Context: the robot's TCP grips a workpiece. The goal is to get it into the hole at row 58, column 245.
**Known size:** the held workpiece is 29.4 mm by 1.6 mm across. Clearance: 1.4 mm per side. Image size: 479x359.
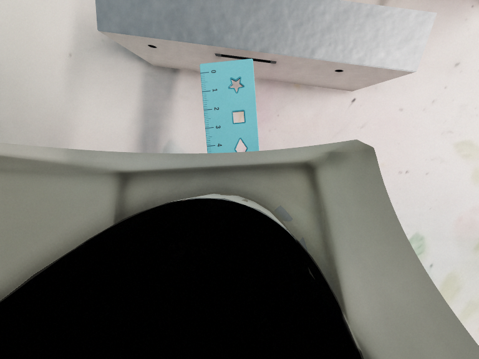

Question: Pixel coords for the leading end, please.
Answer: [226, 61]
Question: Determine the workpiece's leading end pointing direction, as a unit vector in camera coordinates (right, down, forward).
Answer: [-0.08, -1.00, -0.06]
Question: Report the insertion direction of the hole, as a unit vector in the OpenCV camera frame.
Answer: [0.12, -0.95, -0.28]
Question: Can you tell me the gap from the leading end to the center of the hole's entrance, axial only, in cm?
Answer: 0.84
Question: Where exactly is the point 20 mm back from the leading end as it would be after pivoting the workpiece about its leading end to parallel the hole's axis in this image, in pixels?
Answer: [222, 100]
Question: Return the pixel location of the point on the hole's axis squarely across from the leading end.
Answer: [243, 73]
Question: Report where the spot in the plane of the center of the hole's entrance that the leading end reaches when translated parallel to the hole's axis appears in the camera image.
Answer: [227, 44]
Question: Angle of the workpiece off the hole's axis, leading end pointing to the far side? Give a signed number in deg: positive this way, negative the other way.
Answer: +14
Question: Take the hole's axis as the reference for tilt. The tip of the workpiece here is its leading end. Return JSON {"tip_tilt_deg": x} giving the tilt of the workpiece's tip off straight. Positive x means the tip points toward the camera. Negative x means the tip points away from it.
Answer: {"tip_tilt_deg": -14}
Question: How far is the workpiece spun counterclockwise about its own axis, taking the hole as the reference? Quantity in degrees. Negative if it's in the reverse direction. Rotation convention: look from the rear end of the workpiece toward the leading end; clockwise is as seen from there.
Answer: 0
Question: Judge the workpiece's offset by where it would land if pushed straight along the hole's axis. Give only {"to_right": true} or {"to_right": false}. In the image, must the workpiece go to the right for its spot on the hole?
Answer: {"to_right": true}
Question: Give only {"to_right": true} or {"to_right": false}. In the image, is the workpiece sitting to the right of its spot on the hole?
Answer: {"to_right": false}
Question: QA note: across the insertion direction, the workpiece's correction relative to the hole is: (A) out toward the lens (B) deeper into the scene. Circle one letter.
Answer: B
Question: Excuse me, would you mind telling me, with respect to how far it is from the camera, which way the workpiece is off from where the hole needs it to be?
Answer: Too near the camera
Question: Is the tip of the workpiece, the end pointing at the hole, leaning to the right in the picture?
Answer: No
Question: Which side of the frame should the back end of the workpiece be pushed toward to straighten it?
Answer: Left
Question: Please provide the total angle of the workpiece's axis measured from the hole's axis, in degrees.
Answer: 17
